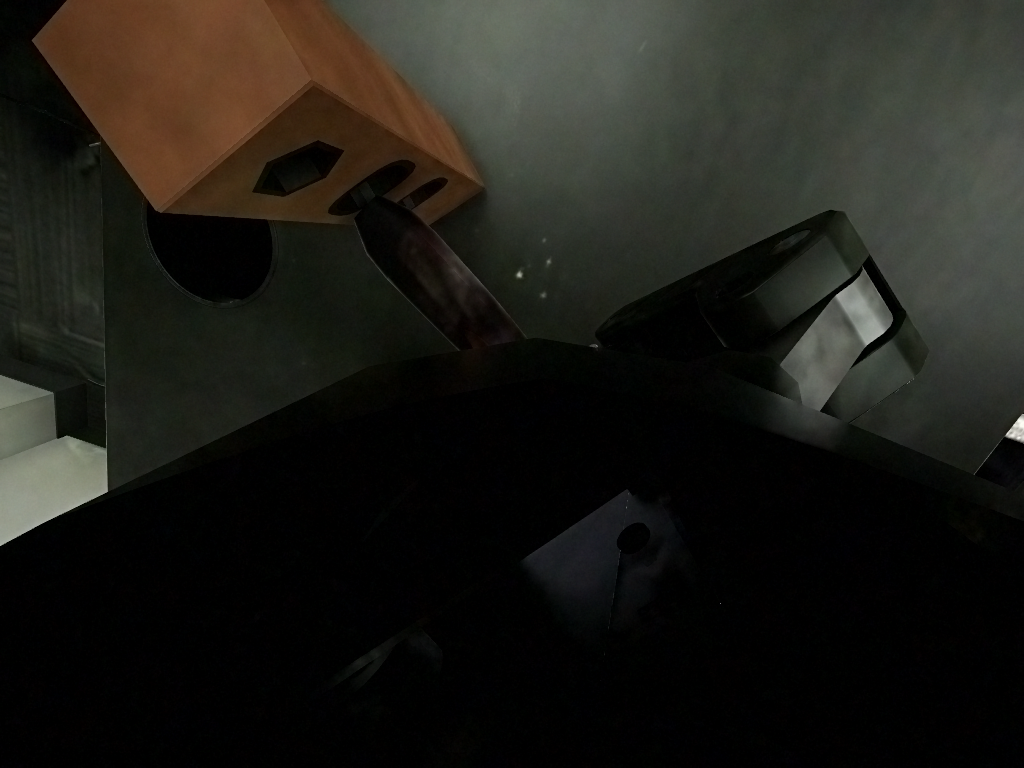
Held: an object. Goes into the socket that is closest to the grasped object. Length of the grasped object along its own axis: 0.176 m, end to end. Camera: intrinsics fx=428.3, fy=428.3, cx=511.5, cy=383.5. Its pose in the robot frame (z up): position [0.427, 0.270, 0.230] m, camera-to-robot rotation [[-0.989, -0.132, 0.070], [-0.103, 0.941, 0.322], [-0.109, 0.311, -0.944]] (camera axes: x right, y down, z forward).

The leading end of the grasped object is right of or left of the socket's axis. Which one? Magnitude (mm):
left, 4.3 mm

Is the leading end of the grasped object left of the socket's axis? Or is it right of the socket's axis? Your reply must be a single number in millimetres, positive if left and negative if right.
4.3

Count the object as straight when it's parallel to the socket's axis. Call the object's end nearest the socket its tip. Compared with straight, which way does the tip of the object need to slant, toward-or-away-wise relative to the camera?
Away from the camera

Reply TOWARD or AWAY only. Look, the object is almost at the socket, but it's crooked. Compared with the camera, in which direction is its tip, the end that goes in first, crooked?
TOWARD

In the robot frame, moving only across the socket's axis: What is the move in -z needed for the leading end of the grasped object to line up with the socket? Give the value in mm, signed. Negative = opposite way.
-3.0

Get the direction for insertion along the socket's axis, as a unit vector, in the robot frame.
[0.58, -0.81, 0.00]
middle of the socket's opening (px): (372,189)
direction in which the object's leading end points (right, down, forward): [-0.62, -0.69, -0.37]

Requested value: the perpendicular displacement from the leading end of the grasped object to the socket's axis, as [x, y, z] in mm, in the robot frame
[-4.5, -3.2, 3.0]
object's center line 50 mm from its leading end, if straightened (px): (451,345)
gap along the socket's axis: 2.0 mm
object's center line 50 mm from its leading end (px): (472,326)

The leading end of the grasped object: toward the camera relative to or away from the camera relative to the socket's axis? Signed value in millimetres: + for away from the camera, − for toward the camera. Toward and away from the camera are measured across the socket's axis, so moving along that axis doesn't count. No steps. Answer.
4.6

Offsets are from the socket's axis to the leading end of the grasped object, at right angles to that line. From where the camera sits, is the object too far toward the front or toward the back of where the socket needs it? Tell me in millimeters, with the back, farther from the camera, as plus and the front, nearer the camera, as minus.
+4.6 mm
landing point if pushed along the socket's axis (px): (362,200)

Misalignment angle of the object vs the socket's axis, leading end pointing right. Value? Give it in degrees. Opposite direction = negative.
-11

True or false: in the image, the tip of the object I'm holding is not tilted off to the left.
False
